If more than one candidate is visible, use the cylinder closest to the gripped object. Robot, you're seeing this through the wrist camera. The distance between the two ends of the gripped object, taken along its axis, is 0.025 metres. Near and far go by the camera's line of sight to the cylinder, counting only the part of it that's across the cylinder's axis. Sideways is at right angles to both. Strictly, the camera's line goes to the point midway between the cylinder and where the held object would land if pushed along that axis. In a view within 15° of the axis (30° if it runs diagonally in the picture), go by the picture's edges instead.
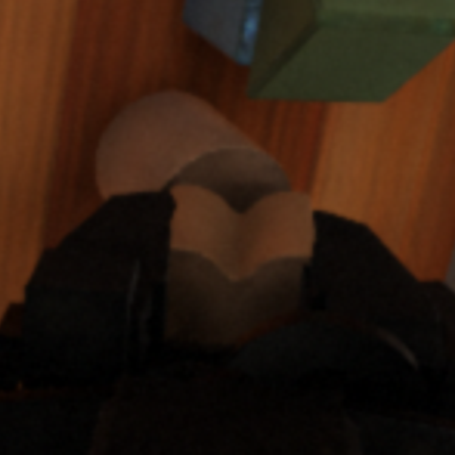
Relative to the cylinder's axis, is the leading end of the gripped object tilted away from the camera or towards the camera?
away

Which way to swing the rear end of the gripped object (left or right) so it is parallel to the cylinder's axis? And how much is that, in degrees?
right, 18 degrees

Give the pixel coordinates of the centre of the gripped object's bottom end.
(236, 252)

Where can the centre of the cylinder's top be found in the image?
(222, 220)

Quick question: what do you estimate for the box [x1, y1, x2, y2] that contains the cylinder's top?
[147, 146, 293, 290]

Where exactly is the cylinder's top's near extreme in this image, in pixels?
(176, 170)

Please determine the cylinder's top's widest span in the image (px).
161 px

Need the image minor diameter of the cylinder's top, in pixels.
129 px

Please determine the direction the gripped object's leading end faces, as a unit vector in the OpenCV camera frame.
[0.00, -0.29, 0.96]
